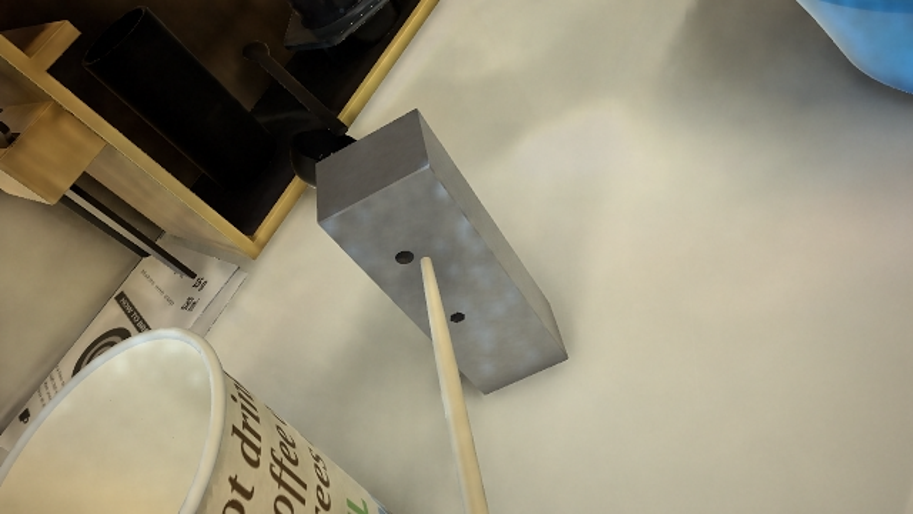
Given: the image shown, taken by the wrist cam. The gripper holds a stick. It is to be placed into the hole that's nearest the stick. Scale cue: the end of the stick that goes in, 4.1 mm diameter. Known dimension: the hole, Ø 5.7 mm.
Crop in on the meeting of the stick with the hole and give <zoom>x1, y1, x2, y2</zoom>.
<zoom>360, 200, 510, 350</zoom>
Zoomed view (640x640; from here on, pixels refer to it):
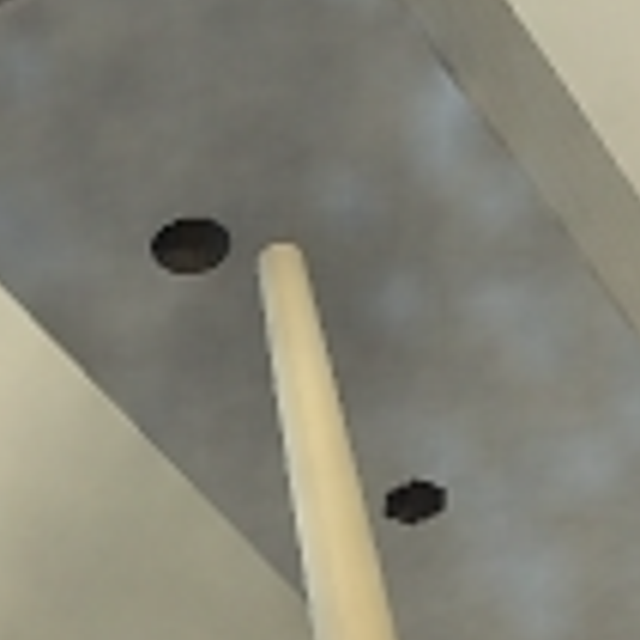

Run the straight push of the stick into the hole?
Not yet. Swing the stick's rear end 6 deg away from the viewer, pivoting on its leading end. Shift the stick 6.1 mm to the left and 1.3 mm toward the viewer. Then guide it straight in.
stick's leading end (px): (279, 258)
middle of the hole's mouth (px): (191, 246)
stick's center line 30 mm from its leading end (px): (338, 552)
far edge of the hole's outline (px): (196, 274)
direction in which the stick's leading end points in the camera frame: [-0.16, -0.61, 0.77]
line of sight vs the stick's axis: 39 deg
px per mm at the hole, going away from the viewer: 10.0
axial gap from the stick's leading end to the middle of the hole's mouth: 1.4 mm
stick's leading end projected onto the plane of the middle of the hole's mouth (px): (277, 244)
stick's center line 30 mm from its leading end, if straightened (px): (340, 587)
